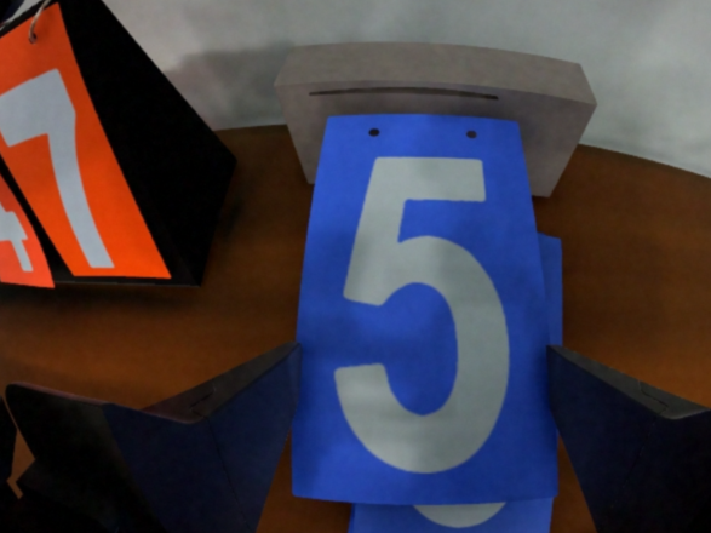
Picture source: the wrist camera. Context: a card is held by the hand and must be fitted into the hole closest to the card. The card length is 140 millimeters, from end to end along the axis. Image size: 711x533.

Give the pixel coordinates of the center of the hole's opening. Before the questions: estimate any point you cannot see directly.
(402, 90)

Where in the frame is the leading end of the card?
(422, 113)

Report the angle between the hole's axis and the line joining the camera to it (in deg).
37.6°

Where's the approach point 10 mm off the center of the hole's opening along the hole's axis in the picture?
(401, 104)

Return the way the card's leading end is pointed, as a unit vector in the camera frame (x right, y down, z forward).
[0.01, -0.95, 0.31]

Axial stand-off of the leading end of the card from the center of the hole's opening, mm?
12 mm

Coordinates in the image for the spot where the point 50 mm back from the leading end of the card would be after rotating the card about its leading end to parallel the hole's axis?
(417, 212)

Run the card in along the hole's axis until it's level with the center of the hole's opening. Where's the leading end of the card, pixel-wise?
(423, 96)

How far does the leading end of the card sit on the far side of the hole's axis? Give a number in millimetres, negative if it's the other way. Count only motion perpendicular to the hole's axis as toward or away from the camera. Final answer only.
3

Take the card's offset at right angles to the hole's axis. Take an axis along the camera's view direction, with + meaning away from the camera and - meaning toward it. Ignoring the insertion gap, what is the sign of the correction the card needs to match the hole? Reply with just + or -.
-

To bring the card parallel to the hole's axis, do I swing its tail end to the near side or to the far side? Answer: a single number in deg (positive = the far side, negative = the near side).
-0.9

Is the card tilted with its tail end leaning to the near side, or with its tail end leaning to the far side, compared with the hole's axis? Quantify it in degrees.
far side, 0.9°

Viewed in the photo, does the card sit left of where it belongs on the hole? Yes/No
No

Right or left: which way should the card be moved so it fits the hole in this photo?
left

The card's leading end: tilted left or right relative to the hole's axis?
left

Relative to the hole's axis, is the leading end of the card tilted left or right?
left

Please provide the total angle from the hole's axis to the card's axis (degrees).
3.3°
